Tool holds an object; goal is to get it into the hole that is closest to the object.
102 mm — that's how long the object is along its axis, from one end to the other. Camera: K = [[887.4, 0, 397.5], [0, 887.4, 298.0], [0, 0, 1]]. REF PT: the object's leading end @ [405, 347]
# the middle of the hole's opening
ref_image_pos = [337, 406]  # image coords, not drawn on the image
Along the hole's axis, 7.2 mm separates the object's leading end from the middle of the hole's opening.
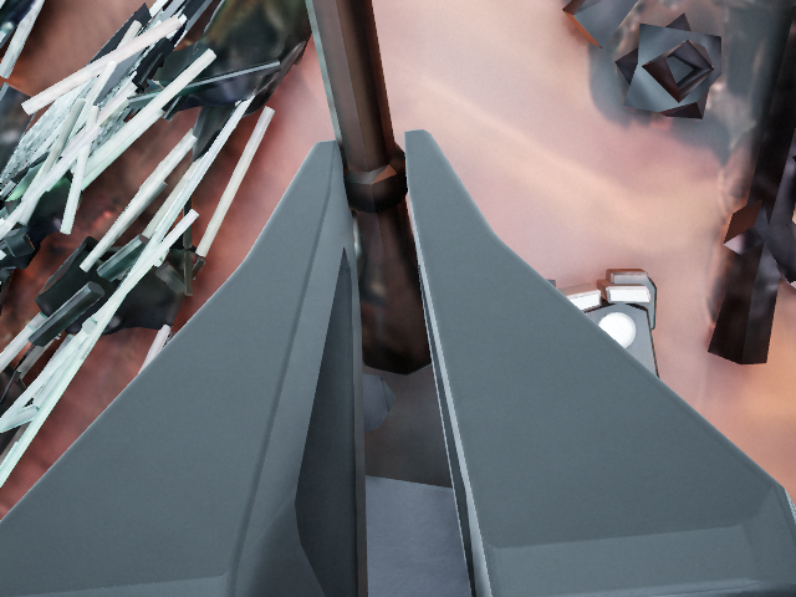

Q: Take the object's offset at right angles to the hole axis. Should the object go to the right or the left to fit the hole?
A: It should go to the left.
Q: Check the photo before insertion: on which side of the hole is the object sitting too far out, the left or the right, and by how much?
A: The right, 13.4 mm
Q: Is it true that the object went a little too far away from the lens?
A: Yes
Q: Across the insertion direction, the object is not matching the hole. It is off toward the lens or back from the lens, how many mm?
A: Back from the lens, 2.3 mm.
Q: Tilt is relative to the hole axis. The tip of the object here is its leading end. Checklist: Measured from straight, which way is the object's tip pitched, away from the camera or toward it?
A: The tip is pitched 16.1° away from the camera.
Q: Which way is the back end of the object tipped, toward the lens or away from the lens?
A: Toward the lens
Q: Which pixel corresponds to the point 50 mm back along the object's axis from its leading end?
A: [357, 99]
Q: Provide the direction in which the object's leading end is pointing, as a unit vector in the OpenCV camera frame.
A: [0.13, 0.68, 0.72]
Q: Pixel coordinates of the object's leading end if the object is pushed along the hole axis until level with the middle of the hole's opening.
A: [411, 381]
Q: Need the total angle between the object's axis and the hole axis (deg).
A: 16.1°
